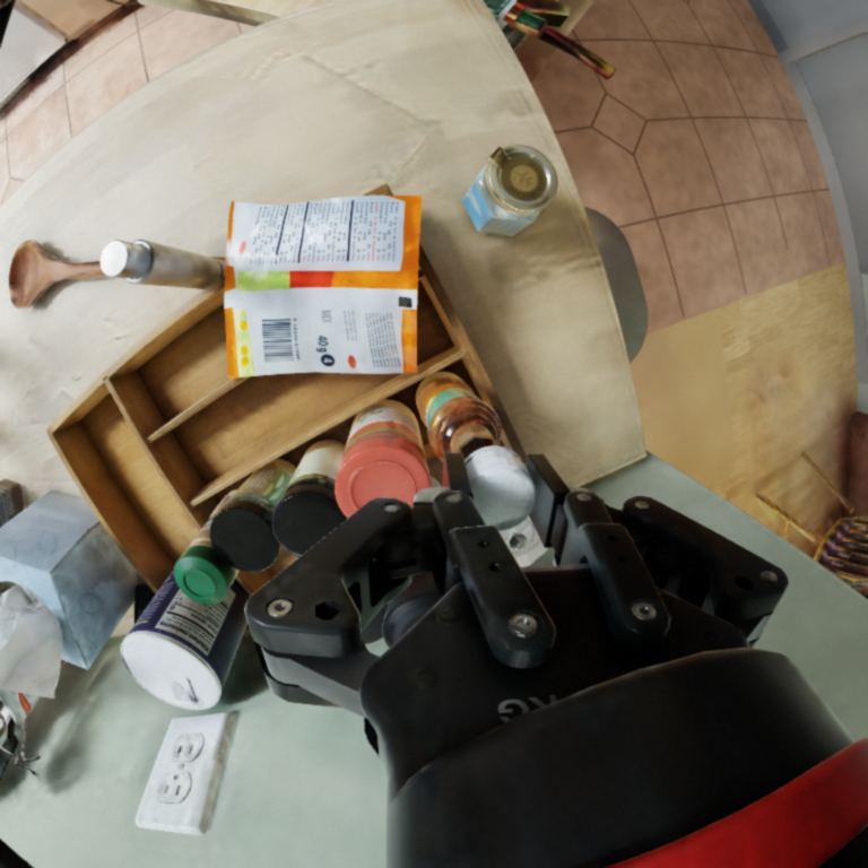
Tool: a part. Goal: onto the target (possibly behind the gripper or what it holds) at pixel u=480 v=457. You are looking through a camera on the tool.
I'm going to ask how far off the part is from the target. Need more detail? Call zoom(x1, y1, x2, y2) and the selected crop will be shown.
zoom(400, 360, 560, 520)
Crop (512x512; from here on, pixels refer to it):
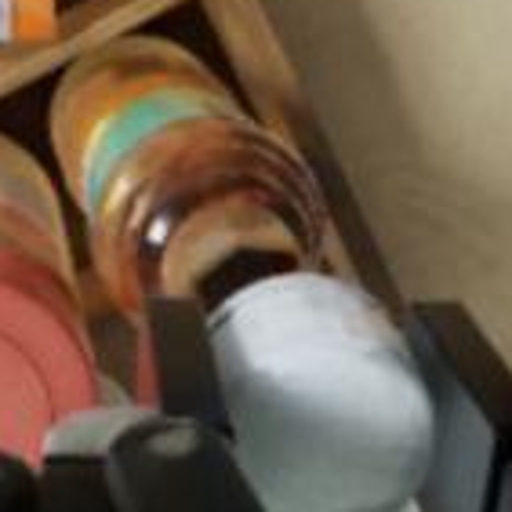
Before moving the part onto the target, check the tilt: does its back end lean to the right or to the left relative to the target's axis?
Left
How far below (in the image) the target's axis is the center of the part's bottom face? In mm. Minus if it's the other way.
-2.8
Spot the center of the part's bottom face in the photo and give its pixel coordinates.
[295, 382]
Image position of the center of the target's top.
[256, 311]
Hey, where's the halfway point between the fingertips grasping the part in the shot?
[297, 369]
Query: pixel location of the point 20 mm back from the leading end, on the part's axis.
[324, 448]
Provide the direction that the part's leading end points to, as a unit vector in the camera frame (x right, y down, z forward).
[-0.04, -0.28, 0.96]
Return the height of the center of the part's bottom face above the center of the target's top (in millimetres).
35.4 mm
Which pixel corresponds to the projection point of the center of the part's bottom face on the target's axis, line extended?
[312, 400]
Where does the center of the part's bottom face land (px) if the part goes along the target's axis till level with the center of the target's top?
[242, 294]
